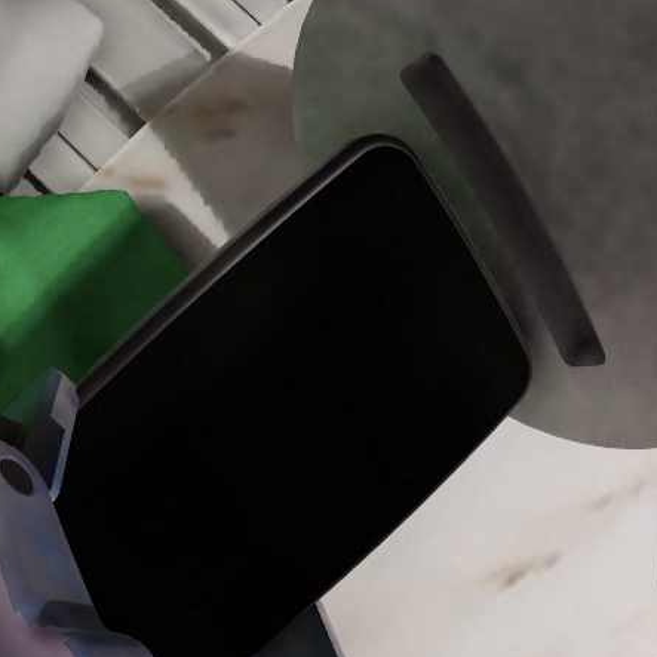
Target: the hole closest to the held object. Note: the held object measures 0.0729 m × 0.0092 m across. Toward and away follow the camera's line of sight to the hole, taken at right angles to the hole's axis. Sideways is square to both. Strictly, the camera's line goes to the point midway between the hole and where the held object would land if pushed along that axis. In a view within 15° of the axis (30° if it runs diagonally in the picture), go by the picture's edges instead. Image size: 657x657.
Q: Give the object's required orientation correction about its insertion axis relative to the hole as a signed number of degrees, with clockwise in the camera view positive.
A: -9.9°
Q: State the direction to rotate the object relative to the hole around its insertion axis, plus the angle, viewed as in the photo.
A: counterclockwise, 9.9°
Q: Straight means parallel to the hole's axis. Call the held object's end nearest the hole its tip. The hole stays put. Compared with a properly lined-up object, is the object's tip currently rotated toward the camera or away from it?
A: The tip is rotated 17.5° toward the camera.
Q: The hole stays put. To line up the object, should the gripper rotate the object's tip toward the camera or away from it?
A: Rotate the tip 17.5° away from the camera.
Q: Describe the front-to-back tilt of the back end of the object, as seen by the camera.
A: Leaning away from the camera
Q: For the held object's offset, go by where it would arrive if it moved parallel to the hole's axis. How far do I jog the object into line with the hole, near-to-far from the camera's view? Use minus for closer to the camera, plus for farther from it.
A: -12.2 mm
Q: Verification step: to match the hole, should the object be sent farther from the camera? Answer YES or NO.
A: NO
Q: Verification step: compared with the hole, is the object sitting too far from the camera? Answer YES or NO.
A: YES
